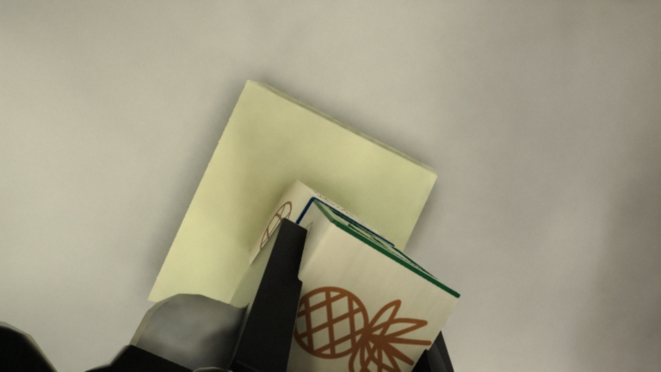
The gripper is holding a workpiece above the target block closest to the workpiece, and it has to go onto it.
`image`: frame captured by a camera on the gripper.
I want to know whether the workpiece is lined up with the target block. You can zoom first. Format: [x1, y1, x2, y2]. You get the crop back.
[150, 92, 430, 372]
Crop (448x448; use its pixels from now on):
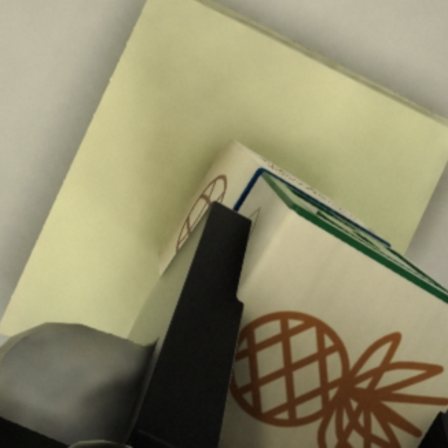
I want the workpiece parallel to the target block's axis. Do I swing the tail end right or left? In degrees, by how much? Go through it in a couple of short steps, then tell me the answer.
Leading end at (290, 290)
20 mm back along its center line: (316, 342)
If it were straight, that would be at (333, 355)
The difference has a component of 16.4 px left
At about 7.26 px/mm, that's 16.4 / 7.26 = 2.3 mm
Its tail end leans asin(2.3 / 20) = 7° that way, so its leading end points right
Answer: right, 7 degrees
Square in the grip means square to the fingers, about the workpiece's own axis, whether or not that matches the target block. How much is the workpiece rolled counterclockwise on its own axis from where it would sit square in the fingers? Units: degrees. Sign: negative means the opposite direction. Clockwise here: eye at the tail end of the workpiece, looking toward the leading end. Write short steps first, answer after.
Across its leading end, its midline runs from (244, 366) to (337, 215)
Square in the fingers, that would run from (245, 367) to (336, 214)
So it's rolled about 1° clockwise
Answer: -1
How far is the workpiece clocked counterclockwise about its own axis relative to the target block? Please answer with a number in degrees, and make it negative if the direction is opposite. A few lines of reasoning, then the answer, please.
Across its leading end, its midline runs from (244, 366) to (337, 215)
Matched to the target block, that would run from (244, 366) to (336, 215)
So it's rolled about 0°
Answer: 0
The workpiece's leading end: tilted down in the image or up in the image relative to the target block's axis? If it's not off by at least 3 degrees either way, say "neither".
down
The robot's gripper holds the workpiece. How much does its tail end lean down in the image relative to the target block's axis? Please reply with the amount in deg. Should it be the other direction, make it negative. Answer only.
-6
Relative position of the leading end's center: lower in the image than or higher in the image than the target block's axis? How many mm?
lower, 0.5 mm
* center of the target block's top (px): (285, 280)
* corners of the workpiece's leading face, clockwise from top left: (262, 169), (407, 257), (317, 405), (166, 326)
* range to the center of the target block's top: 9.7 cm
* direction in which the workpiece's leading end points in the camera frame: [-0.16, -0.09, 0.98]
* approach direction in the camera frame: [-0.28, -0.18, 0.94]
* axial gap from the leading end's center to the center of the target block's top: 3.0 mm
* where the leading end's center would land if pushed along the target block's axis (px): (285, 283)
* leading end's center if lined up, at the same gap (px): (290, 287)
